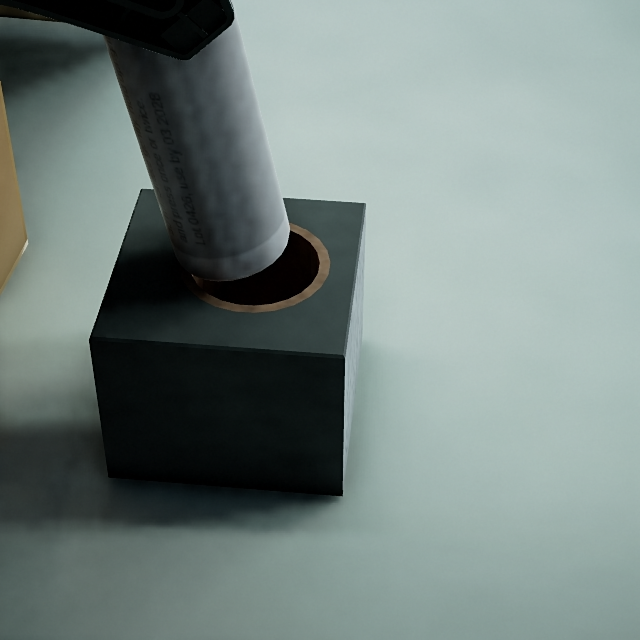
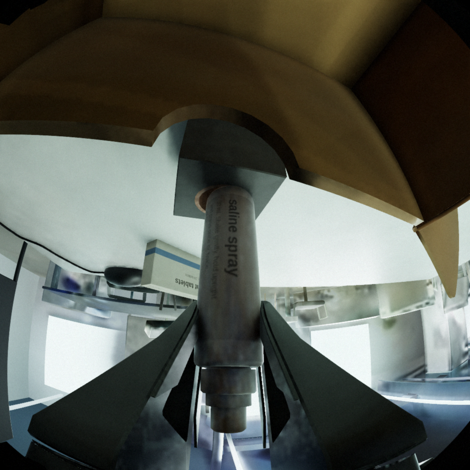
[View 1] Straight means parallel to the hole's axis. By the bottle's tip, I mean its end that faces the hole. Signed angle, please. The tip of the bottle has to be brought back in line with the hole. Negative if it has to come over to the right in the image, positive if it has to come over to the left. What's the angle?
11°
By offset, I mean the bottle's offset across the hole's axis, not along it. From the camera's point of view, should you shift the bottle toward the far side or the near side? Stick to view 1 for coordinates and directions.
The near side
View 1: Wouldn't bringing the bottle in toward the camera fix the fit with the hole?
Yes
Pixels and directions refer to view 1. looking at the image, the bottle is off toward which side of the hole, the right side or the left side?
the left side
